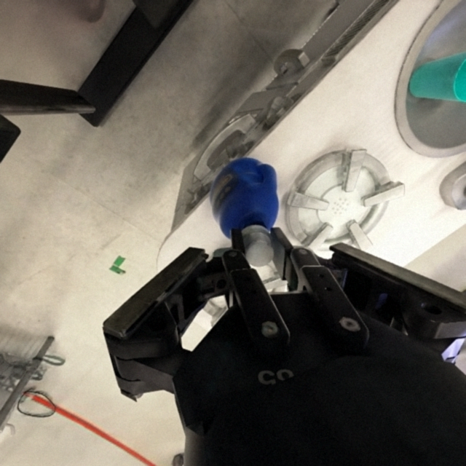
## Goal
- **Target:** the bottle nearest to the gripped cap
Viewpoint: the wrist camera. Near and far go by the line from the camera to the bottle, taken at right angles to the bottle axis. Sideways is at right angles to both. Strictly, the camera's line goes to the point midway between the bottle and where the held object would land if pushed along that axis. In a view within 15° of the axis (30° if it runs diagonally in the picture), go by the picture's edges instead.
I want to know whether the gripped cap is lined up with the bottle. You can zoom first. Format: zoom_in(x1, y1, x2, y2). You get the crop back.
zoom_in(190, 190, 290, 290)
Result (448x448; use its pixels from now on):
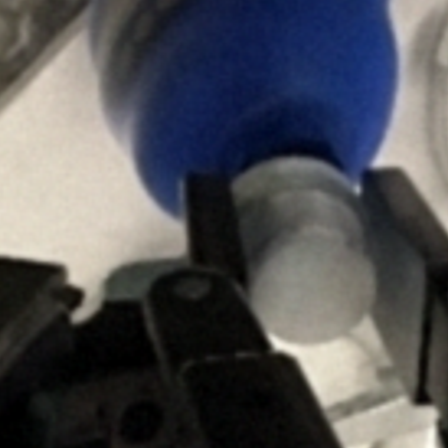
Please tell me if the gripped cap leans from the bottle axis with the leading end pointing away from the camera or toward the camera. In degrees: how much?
6° away
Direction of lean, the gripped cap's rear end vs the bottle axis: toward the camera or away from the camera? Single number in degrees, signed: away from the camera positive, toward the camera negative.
-6
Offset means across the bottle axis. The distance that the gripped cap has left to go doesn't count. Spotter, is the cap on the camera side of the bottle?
No
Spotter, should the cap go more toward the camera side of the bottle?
Yes
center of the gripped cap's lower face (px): (288, 223)
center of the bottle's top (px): (290, 186)
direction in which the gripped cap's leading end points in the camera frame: [-0.08, -0.40, 0.91]
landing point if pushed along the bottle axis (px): (282, 209)
